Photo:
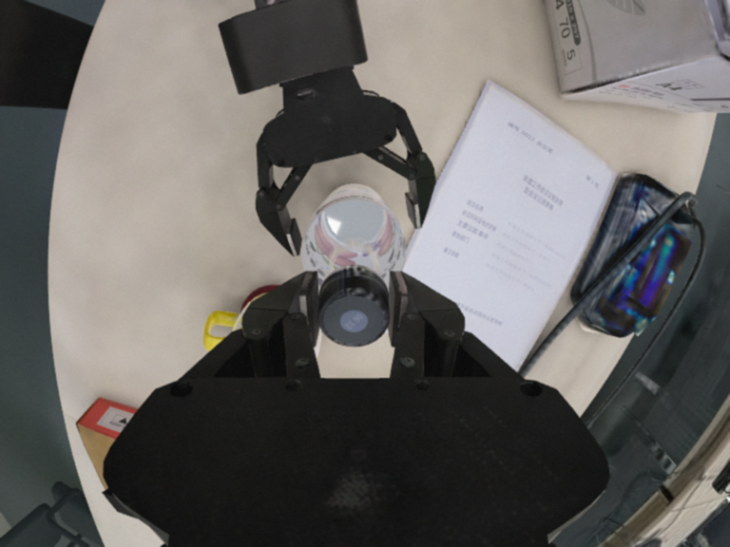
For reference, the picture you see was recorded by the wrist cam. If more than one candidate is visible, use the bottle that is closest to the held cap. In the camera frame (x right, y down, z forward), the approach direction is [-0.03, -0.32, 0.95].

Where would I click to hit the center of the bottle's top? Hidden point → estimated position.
(353, 272)
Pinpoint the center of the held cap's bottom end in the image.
(353, 294)
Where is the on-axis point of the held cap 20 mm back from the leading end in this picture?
(353, 320)
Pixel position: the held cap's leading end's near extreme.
(353, 264)
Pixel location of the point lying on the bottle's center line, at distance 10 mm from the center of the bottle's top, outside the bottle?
(353, 278)
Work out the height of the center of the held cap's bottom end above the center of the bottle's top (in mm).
17 mm
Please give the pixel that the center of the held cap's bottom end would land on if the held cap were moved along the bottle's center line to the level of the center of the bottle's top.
(353, 281)
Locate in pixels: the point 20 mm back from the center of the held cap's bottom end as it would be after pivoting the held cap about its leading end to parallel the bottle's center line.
(353, 312)
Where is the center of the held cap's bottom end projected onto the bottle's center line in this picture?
(353, 284)
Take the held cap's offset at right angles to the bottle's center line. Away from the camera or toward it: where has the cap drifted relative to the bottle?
Away from it
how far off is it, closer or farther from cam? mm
farther, 5 mm
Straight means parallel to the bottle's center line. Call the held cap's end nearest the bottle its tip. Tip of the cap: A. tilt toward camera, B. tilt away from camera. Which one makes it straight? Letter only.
B
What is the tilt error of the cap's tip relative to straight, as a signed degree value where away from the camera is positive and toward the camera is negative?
-11°
